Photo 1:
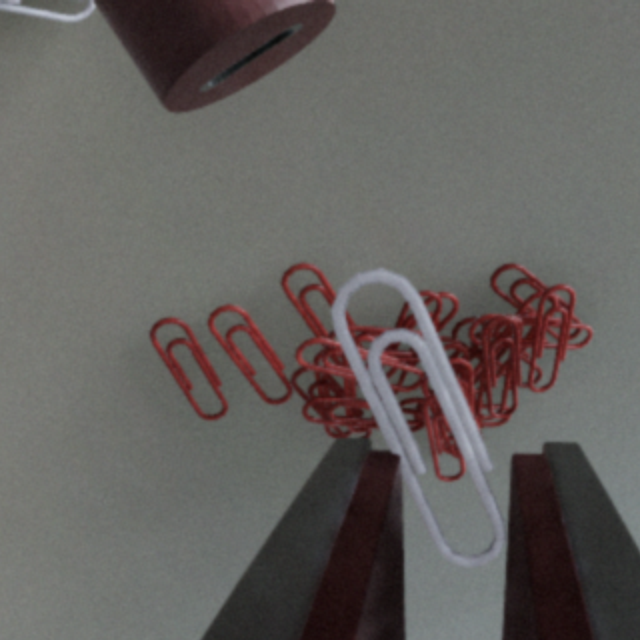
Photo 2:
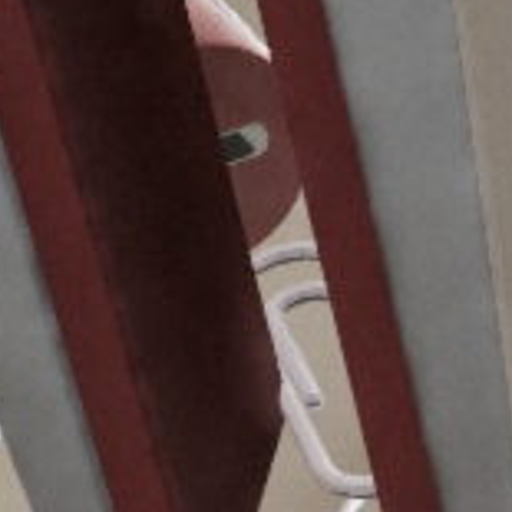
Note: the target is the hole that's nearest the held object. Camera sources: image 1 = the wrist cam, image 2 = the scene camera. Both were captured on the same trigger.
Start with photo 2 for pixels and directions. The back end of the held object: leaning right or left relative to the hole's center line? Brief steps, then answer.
Leading end at (274, 251)
10 mm back along its center line: (312, 320)
If it were straight, that would be at (333, 316)
The difference has a component of 19.8 px left
At about 15.7 px/mm, that's 19.8 / 15.7 = 1.3 mm
Its back end leans asin(1.3 / 10) = 7° that way, so its leading end points right
Final answer: left
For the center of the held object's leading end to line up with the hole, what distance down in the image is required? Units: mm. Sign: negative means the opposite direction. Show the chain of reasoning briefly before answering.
Leading end at (274, 251), hole at (197, 160)
Gap along the axis ≈ 22.5 mm
Pushed straight in, it lands at (163, 127)
Its miss has a component of 36.7 px up in the image
Scale that way ≈ 13.1 px/mm
Offset = 36.7 / 13.1 = 2.8 mm
Final answer: 2.8
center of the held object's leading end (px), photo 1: (358, 272)
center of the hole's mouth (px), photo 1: (250, 57)
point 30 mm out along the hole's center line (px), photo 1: (422, 326)
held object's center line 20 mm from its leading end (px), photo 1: (448, 471)
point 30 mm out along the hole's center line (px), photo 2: (356, 335)
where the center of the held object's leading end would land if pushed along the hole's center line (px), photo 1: (222, 63)
